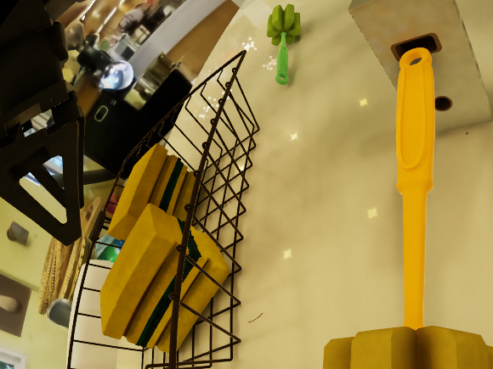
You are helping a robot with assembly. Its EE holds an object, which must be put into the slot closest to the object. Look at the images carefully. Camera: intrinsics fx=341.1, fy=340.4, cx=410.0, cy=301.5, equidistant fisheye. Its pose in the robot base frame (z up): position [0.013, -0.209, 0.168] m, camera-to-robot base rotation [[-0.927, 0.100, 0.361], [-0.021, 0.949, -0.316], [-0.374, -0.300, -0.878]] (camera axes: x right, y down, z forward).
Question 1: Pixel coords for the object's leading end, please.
[415, 51]
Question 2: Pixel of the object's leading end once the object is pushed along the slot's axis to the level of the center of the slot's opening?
[415, 50]
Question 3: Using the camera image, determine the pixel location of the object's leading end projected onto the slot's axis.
[416, 48]
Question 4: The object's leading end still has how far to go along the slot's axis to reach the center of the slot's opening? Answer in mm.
1.4 mm
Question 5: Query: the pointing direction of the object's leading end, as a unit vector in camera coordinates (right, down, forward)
[0.01, -0.95, 0.31]
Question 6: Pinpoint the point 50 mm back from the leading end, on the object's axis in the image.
[415, 100]
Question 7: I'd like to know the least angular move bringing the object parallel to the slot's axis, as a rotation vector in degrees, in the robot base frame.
[0, 0, 0]
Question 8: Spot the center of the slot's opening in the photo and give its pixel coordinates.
[416, 47]
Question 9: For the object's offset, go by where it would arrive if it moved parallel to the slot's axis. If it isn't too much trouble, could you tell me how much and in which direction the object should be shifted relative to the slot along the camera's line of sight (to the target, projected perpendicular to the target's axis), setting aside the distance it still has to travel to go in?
2.0 mm toward the camera
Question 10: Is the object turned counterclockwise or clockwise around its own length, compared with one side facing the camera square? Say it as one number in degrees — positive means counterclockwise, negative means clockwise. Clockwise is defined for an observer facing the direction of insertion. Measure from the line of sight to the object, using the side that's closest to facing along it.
22
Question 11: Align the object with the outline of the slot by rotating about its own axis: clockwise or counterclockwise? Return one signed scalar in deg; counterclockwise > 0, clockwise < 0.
0
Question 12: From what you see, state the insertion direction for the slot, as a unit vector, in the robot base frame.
[0.00, -1.00, 0.00]
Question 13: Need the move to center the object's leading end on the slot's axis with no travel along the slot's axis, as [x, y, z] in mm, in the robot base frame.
[-1.0, 0.0, 1.8]
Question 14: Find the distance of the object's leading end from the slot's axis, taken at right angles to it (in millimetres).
2.0 mm
